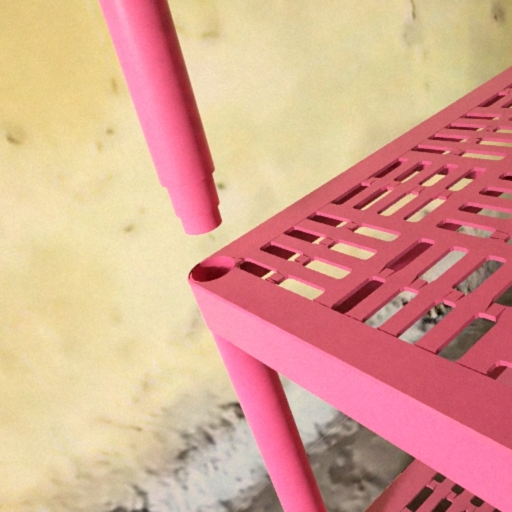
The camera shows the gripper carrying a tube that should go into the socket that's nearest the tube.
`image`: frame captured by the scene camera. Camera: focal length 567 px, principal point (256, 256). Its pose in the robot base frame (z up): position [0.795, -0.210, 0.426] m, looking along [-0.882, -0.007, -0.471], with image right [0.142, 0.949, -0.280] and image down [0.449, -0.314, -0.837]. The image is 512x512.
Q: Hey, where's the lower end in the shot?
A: (203, 225)

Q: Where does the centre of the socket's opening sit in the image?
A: (213, 269)

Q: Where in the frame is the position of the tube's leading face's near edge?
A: (206, 233)

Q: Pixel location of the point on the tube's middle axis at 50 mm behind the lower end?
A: (169, 118)

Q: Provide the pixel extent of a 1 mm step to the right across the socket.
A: 2.1

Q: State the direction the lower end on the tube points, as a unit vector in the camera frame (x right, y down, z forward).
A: [0.23, 0.85, 0.47]

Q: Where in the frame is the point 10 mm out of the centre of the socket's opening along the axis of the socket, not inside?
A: (206, 251)

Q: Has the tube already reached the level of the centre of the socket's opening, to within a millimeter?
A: No

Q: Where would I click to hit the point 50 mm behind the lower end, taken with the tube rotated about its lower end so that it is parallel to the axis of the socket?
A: (163, 120)

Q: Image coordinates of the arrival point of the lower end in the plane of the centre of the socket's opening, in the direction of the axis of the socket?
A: (218, 267)

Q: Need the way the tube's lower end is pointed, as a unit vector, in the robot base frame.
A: [0.00, -0.05, -1.00]

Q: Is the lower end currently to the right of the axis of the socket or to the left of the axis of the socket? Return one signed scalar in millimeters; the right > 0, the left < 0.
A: 2.8

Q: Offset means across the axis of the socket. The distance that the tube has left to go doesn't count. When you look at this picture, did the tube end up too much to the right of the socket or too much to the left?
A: right

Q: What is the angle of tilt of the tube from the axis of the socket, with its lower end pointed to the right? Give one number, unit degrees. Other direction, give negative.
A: -3

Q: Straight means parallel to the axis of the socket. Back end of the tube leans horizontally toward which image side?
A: Right

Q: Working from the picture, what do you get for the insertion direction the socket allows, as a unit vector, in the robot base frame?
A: [0.00, 0.00, -1.00]

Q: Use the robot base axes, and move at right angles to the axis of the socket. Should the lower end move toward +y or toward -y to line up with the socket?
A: -y
